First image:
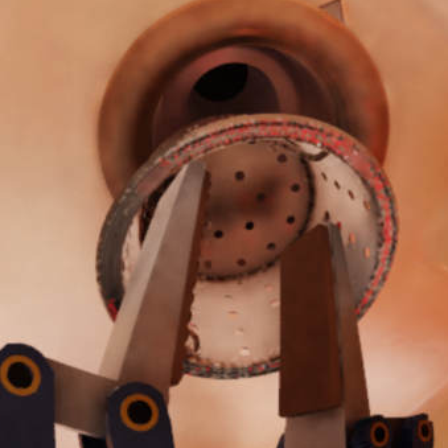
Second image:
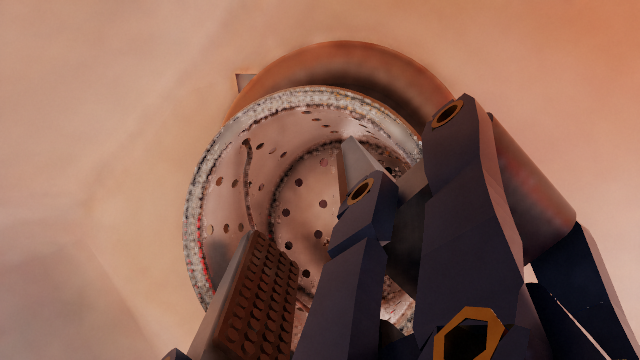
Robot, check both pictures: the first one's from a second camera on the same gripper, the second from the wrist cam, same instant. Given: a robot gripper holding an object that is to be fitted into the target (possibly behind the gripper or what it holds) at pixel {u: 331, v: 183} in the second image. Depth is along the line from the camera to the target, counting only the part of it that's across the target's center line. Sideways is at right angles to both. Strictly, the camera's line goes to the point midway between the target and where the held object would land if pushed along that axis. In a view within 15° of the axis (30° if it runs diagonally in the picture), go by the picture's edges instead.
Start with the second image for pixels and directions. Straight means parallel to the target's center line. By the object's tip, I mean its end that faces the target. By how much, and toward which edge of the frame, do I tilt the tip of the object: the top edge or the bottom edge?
7° toward the top edge

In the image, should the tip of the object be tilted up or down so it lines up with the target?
up

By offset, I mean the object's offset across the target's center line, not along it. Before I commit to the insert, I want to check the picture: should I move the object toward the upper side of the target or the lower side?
Move it toward the upper side in the picture.

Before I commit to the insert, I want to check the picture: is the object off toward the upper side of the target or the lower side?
It's off toward the lower side in the picture.

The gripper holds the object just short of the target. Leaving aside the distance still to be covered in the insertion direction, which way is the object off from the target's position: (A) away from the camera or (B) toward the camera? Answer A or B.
B

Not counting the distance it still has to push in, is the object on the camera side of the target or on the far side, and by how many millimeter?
On the camera side, 4.5 mm.

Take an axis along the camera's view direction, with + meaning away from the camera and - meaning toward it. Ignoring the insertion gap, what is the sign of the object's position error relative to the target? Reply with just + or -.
-
